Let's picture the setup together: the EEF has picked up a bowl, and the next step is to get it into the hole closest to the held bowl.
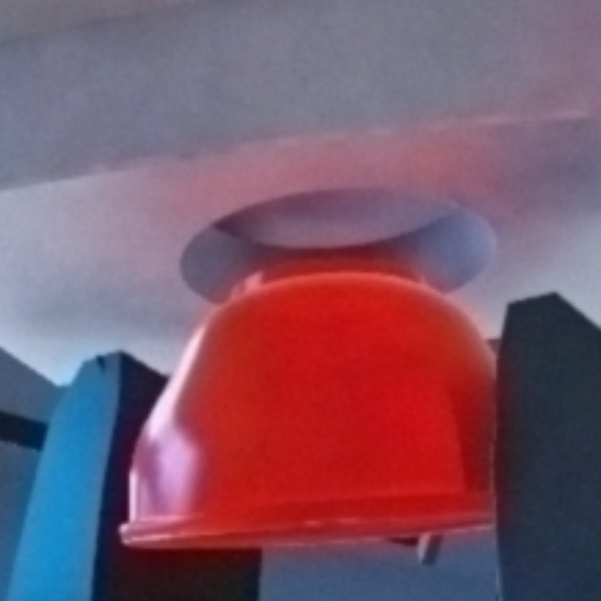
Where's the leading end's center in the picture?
(328, 293)
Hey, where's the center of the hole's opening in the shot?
(338, 264)
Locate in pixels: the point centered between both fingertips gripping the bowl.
(357, 384)
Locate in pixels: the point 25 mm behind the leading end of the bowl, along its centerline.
(344, 517)
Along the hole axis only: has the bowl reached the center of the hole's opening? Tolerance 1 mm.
No
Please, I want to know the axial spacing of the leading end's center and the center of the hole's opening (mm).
6 mm
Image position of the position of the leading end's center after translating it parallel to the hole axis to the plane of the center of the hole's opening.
(324, 241)
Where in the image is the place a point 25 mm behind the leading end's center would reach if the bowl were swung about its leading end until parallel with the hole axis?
(346, 515)
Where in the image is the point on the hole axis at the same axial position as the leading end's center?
(342, 313)
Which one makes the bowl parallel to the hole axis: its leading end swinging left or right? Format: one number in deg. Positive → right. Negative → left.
-1
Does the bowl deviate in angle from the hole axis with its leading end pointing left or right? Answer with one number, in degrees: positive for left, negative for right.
-1
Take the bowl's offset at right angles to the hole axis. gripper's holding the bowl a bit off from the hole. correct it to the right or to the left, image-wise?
to the right
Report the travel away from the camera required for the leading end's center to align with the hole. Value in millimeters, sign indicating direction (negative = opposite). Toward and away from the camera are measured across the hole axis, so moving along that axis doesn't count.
7
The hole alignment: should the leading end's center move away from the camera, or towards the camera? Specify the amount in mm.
Away, 7 mm
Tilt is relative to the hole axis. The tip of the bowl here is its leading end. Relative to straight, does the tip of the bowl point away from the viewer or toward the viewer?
toward
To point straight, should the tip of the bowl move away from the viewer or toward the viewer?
away
